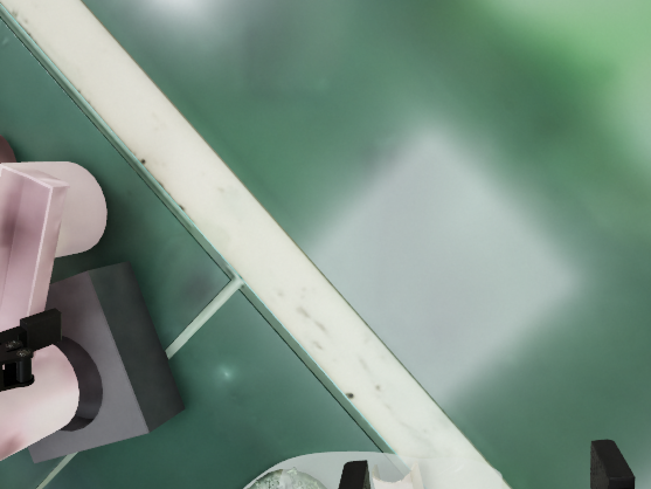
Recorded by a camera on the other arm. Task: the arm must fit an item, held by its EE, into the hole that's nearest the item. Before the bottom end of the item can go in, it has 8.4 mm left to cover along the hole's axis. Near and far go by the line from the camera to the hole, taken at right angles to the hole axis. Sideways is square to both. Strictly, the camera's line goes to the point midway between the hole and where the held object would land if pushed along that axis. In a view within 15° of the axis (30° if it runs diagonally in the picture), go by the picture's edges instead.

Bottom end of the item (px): (38, 384)
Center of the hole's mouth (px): (59, 383)
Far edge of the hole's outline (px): (23, 398)
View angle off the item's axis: 55 degrees
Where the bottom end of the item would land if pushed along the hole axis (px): (51, 378)
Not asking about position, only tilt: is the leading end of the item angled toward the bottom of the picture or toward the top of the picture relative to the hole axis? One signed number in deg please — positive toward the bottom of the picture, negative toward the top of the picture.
1
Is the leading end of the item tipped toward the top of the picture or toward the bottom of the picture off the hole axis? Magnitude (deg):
1 degree down
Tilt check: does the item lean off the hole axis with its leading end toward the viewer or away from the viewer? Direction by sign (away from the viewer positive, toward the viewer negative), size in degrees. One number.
-1
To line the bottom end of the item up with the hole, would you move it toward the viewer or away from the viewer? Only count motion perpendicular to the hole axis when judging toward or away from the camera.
Toward
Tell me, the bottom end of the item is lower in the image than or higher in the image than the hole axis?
Higher
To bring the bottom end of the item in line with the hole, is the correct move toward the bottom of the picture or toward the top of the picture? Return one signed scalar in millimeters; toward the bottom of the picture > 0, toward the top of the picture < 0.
4.5
